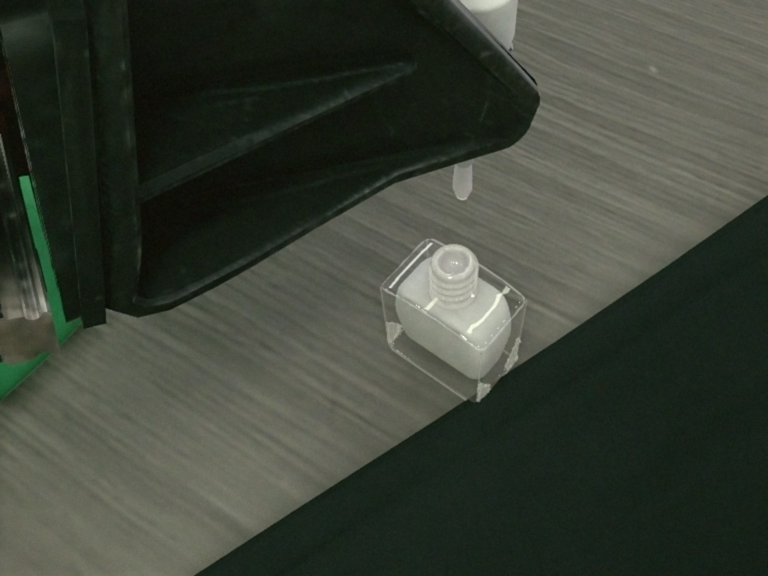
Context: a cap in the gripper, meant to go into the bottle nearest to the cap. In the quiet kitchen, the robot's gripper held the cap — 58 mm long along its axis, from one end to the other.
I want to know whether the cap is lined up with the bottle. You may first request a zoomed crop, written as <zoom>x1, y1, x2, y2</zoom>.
<zoom>370, 130, 520, 280</zoom>
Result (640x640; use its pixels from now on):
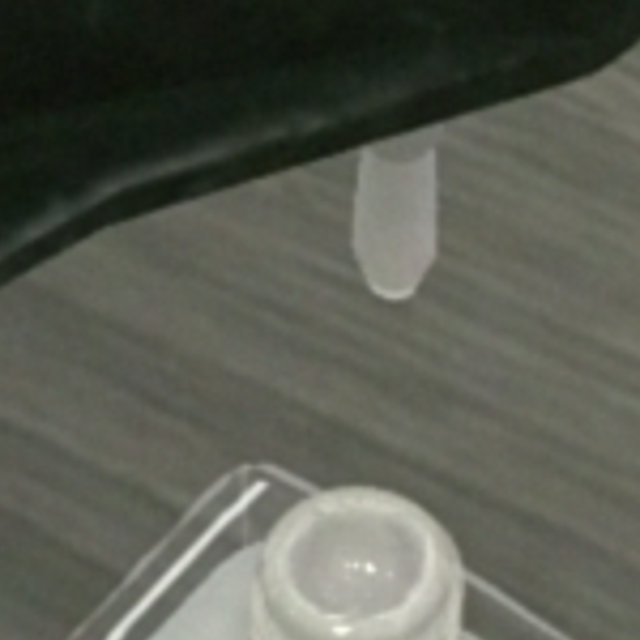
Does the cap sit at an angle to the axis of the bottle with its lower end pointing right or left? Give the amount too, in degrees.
0.6° left
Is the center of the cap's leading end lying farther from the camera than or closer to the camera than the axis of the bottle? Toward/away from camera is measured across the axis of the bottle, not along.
Farther
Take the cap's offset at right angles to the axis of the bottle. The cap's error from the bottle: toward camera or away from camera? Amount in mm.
Away from camera, 4.4 mm.
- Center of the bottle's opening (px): [356, 558]
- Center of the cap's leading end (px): [392, 283]
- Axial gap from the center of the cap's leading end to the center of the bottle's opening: 18.3 mm
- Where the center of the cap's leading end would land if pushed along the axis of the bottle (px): [386, 494]
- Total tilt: 0.8°
